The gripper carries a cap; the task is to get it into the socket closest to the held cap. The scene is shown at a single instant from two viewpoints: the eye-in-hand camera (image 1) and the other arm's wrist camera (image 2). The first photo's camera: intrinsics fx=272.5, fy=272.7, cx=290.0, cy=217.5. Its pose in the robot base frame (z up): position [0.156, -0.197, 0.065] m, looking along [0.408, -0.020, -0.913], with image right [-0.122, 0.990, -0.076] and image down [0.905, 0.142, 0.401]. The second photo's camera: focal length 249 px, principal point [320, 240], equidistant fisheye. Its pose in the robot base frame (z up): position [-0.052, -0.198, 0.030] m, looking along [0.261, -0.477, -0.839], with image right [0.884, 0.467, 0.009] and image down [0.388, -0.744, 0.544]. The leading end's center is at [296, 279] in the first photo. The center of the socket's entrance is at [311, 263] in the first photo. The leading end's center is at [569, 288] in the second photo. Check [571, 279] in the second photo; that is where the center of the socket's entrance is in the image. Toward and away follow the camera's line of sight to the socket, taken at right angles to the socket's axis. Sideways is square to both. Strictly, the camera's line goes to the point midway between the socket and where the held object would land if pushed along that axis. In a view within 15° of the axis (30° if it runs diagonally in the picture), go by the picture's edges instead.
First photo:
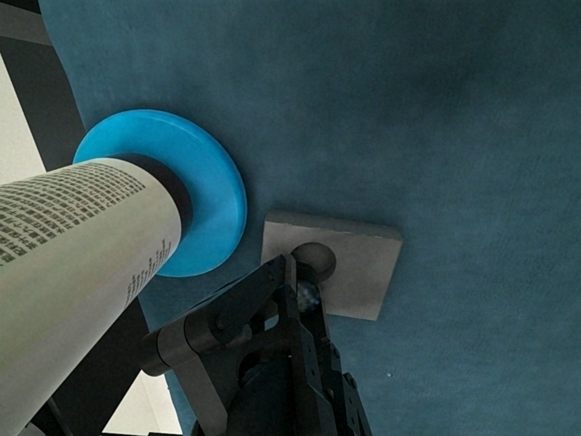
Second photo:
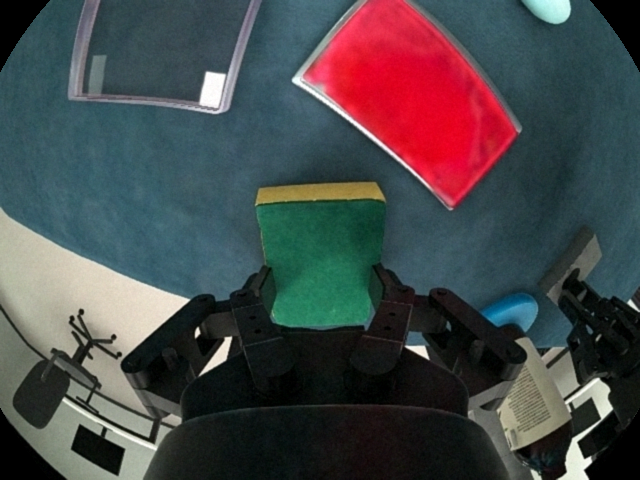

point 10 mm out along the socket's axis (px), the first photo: [311, 272]
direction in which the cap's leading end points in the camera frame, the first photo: [0.04, -0.42, 0.91]
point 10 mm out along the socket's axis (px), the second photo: [576, 285]
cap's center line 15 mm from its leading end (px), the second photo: [576, 296]
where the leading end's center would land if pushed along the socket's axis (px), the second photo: [568, 287]
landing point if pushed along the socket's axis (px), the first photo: [296, 278]

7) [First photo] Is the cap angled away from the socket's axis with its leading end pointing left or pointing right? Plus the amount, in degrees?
left, 2 degrees

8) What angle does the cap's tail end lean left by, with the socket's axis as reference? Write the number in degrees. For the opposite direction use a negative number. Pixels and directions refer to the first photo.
-2

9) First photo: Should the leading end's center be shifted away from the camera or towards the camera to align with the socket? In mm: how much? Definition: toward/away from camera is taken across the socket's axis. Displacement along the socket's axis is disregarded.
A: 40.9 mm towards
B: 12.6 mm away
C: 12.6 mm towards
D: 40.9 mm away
C

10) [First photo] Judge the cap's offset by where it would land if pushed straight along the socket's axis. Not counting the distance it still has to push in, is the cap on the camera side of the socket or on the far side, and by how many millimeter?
On the far side, 12.6 mm.

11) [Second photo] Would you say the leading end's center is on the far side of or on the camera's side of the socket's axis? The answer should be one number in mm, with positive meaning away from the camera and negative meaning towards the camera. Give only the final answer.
+13.2

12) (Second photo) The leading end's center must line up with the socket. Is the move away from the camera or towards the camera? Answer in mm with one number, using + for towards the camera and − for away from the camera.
+13.2

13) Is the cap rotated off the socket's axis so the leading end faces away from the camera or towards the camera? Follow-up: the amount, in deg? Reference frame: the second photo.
towards, 1 degree

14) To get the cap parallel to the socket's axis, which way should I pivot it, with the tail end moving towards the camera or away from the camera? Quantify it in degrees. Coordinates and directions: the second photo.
towards, 1 degree

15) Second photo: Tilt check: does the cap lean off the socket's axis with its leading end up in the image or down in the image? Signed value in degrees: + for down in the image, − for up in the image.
+2

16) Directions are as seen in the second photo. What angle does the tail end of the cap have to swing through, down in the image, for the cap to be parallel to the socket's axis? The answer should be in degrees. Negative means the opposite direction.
+2
